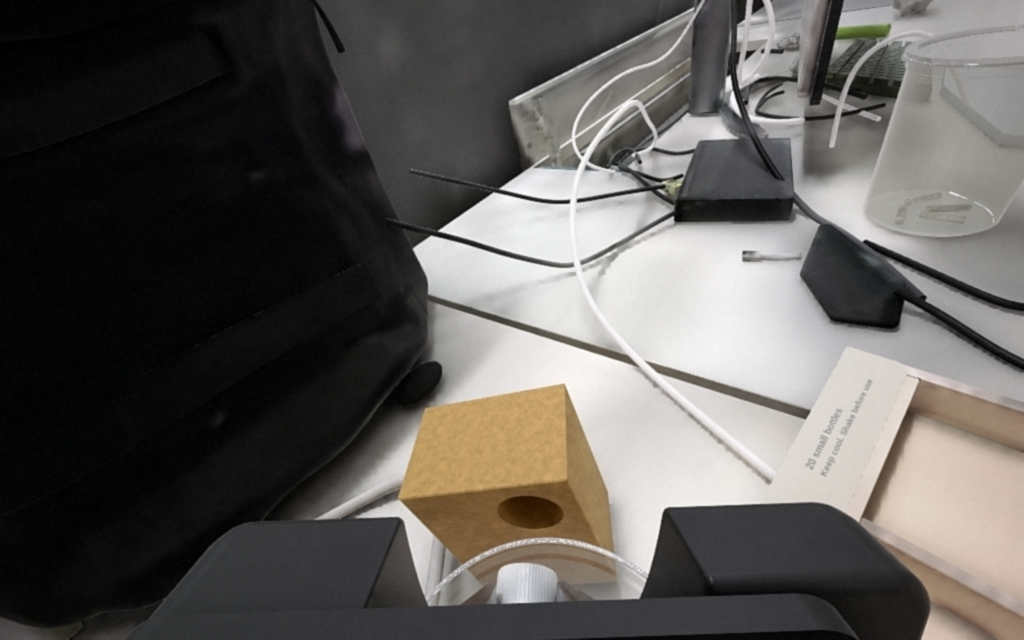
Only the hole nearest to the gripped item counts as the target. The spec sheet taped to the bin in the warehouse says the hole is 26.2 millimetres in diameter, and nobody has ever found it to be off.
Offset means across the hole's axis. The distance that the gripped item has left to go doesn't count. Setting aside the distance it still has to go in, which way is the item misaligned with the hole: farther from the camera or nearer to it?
Farther
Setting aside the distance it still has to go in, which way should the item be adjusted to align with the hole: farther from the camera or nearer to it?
Nearer
